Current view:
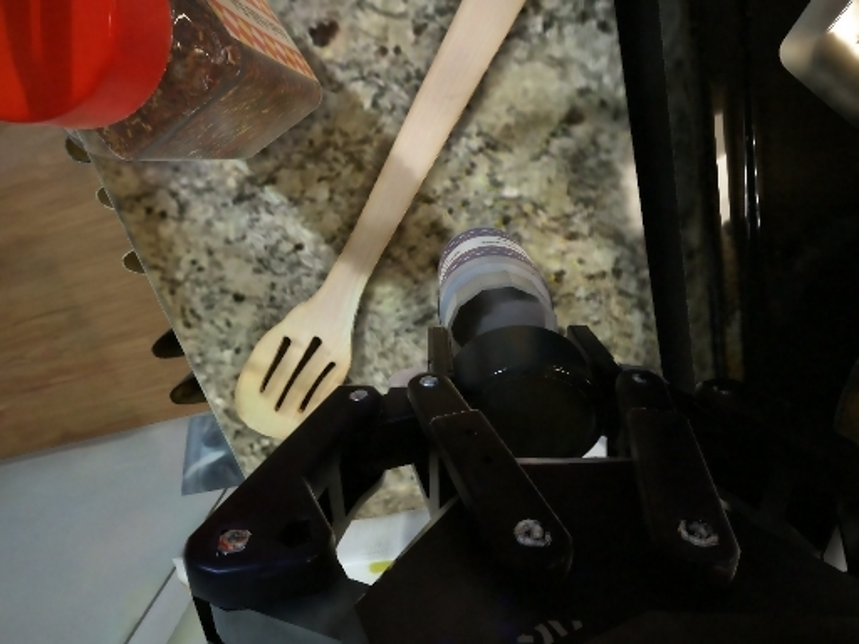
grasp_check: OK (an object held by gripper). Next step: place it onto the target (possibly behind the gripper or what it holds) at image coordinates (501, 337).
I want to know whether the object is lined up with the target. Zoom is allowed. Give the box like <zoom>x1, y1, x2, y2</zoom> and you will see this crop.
<zoom>340, 230, 630, 520</zoom>
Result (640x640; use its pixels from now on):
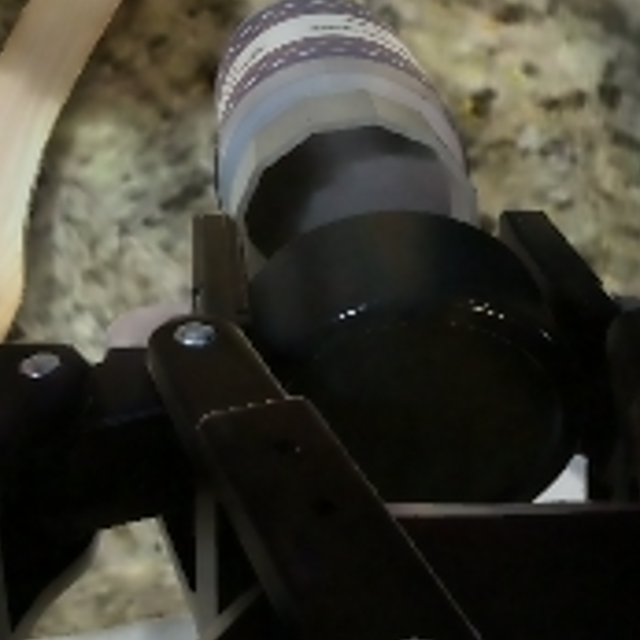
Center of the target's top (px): x=355, y=237
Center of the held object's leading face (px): x=384, y=332
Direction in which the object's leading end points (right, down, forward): [-0.02, -0.53, 0.85]
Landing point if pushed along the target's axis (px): x=372, y=292
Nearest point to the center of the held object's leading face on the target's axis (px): x=366, y=272
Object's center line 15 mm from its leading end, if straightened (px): x=399, y=384

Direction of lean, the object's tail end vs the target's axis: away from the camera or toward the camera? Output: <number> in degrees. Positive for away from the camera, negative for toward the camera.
12.5

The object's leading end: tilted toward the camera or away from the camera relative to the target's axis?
Toward

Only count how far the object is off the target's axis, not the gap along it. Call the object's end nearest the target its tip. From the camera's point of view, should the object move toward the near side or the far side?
Toward the near side.
